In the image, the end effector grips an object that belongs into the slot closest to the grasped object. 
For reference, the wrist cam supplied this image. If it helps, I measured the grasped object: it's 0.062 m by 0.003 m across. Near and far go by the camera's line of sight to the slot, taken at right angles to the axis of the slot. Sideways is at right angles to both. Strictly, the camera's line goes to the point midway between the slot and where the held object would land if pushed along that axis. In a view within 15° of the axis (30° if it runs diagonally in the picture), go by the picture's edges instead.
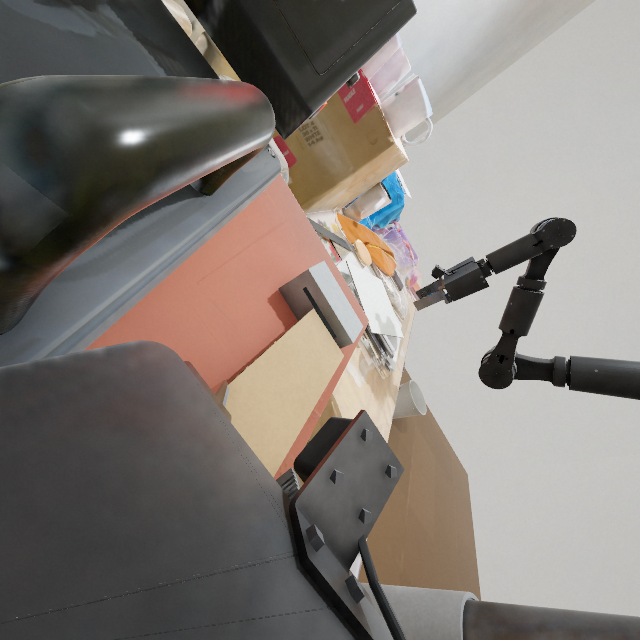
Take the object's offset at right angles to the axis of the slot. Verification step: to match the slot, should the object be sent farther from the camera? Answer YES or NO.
NO

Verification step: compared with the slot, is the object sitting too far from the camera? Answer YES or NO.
YES
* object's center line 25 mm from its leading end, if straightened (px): (319, 343)
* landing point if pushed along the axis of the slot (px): (330, 330)
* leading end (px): (328, 332)
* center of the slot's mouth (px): (319, 313)
